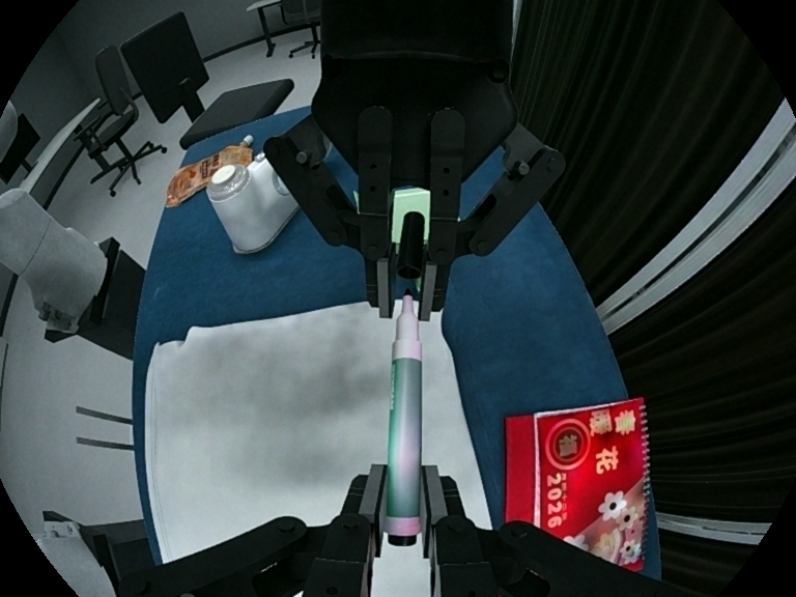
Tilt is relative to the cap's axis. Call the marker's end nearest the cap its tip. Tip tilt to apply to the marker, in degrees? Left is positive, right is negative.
-4.0°

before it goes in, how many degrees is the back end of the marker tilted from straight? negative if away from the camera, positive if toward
+6.8°
